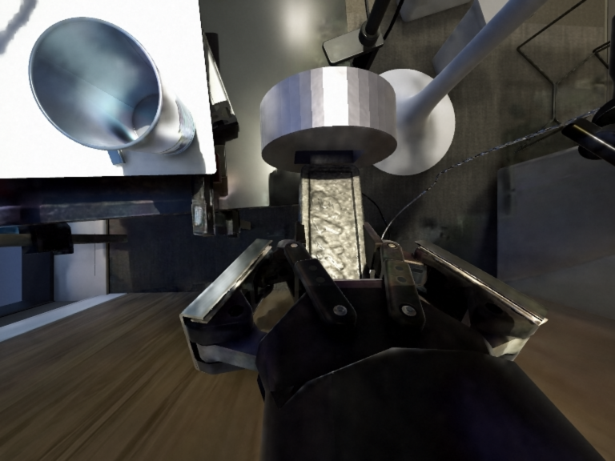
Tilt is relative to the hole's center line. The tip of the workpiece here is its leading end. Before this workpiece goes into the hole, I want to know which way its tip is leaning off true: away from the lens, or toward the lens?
Away from the lens
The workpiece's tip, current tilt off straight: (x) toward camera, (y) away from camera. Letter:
y
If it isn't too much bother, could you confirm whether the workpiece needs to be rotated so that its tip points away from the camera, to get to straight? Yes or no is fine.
No
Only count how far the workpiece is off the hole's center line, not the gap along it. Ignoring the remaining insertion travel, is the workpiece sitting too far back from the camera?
Yes.
